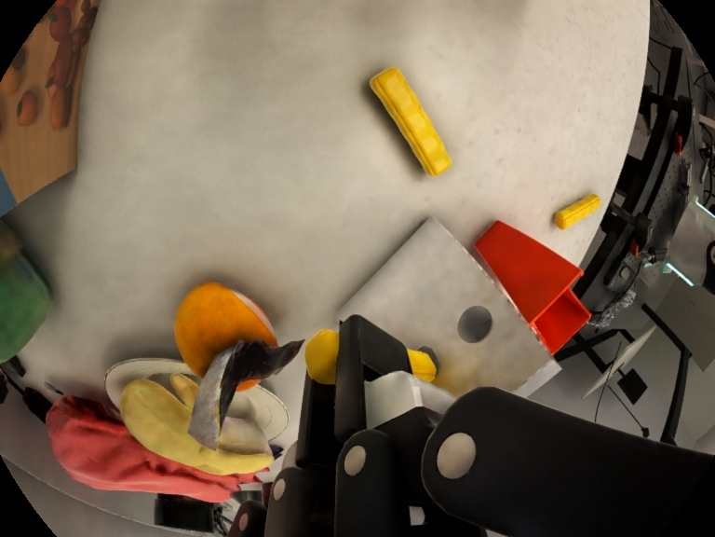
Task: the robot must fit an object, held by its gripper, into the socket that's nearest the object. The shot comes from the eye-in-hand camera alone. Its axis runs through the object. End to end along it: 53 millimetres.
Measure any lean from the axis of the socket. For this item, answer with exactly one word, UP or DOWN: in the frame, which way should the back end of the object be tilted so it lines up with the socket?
UP
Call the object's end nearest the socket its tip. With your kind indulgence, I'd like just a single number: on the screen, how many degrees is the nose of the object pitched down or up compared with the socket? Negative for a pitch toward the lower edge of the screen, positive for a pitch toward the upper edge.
+5°
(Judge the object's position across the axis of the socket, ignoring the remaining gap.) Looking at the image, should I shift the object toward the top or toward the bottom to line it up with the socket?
Shift it toward the top of the image.
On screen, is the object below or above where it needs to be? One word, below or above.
below
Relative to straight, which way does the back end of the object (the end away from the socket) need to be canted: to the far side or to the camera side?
Far side
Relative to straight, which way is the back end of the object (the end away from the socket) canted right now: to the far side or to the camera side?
Camera side
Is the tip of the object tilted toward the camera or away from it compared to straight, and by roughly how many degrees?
Away from the camera, 7°
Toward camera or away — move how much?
1.6 mm away from the camera.
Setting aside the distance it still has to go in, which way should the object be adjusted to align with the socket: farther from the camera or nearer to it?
Farther
